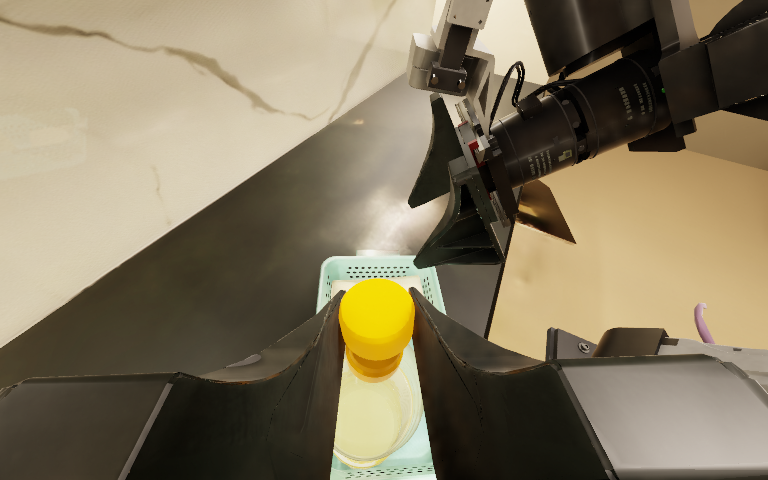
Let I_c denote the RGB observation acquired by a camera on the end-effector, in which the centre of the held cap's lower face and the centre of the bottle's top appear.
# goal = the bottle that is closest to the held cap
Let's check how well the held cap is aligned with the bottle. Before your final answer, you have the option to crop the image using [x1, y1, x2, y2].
[310, 280, 430, 400]
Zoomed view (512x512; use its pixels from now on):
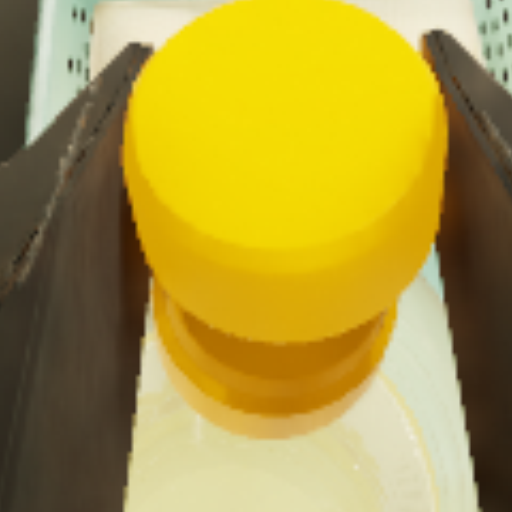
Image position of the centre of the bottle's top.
(279, 261)
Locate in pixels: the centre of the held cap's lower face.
(288, 195)
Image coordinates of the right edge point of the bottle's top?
(391, 279)
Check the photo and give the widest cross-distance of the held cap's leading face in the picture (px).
304 px
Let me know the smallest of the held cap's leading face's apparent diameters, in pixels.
271 px
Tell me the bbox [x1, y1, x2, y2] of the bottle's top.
[166, 156, 392, 381]
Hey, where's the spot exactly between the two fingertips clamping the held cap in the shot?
(283, 24)
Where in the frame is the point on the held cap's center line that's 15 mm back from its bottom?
(283, 113)
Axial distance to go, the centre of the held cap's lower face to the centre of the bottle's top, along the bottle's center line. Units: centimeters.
1.90 cm
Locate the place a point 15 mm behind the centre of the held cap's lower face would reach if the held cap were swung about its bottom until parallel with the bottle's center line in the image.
(298, 129)
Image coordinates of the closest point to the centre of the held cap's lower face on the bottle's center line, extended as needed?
(289, 193)
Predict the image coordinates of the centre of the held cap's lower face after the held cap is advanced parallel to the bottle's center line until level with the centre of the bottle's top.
(278, 263)
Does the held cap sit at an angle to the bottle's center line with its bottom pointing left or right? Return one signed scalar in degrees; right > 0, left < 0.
6.6
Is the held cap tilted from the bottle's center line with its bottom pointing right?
Yes
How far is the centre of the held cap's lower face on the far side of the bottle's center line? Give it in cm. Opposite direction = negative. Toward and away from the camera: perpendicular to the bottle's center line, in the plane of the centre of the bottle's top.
-0.02
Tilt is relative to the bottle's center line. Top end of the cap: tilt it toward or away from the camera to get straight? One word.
toward
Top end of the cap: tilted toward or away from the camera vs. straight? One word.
away
